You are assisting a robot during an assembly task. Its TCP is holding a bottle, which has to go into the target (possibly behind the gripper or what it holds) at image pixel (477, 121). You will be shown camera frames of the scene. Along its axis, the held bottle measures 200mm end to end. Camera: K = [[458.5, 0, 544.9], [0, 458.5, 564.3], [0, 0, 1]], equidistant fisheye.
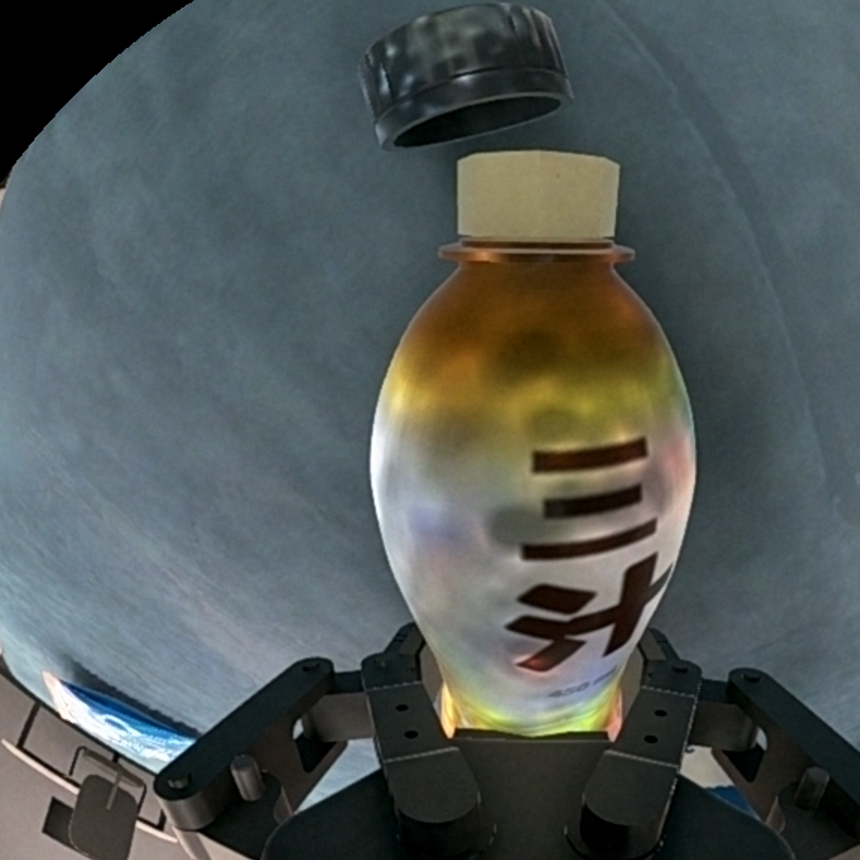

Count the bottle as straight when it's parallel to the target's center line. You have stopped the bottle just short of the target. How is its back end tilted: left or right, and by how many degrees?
Left, 14°

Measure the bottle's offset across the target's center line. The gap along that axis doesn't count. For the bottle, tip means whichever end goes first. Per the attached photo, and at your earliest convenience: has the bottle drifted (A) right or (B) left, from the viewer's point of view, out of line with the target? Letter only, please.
A
